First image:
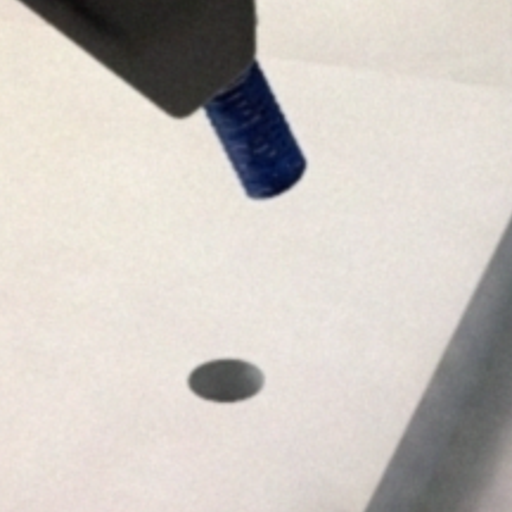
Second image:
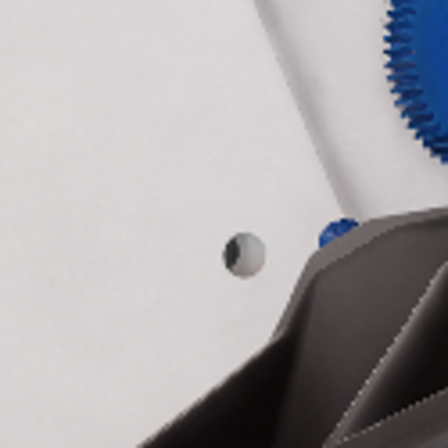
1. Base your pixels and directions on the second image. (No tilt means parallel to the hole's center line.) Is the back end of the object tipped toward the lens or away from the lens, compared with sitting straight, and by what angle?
Toward the lens, 14°
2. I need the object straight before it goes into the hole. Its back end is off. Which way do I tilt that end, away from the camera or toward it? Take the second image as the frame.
Away from the camera.
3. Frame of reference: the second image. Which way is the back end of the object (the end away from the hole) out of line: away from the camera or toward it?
Toward it
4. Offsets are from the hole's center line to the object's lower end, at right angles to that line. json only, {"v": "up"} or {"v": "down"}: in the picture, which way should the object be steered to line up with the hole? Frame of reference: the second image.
{"v": "down"}
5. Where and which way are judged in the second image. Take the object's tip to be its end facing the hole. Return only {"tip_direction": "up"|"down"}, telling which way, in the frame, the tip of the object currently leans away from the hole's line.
{"tip_direction": "up"}
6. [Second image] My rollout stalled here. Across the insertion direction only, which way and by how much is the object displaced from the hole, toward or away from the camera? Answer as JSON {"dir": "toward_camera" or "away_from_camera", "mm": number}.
{"dir": "away_from_camera", "mm": 5}
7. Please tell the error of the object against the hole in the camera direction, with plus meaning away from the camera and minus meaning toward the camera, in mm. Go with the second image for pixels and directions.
+5 mm
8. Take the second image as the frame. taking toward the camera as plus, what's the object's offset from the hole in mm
-5 mm
